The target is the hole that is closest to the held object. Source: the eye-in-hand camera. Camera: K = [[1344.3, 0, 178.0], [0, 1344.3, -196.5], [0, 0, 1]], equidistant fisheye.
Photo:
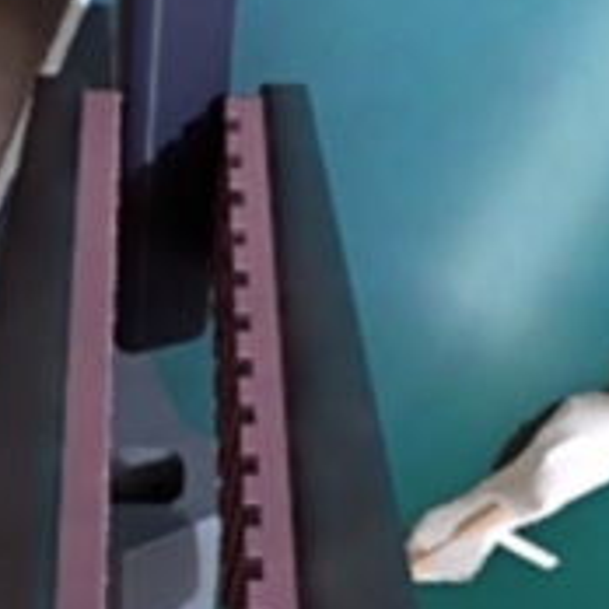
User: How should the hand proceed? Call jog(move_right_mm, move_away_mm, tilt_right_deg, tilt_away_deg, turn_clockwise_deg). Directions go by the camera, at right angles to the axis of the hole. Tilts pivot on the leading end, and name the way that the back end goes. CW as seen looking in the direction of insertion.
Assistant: jog(-2.8, 0.1, -1, 2, 22)

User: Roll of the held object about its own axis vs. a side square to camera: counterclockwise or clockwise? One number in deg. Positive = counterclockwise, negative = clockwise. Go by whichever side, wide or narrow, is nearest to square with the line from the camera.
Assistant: 24

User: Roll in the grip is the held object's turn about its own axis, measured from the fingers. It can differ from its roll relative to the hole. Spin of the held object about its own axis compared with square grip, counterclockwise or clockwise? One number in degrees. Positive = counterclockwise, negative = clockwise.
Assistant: 21

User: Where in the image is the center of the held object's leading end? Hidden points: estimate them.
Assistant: (155, 337)

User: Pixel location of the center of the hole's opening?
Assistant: (124, 475)

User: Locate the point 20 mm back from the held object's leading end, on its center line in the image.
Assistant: (165, 174)

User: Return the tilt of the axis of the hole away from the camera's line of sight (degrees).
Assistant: 44

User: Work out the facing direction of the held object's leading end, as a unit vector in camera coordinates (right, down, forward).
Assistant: [-0.06, 0.95, 0.32]

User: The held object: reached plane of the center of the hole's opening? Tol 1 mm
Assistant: no

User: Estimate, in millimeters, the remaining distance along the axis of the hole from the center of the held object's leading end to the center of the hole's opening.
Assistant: 20.1 mm

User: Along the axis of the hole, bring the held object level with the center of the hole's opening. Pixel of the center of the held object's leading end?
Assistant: (150, 476)

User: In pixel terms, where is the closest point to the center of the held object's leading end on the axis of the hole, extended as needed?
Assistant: (127, 336)
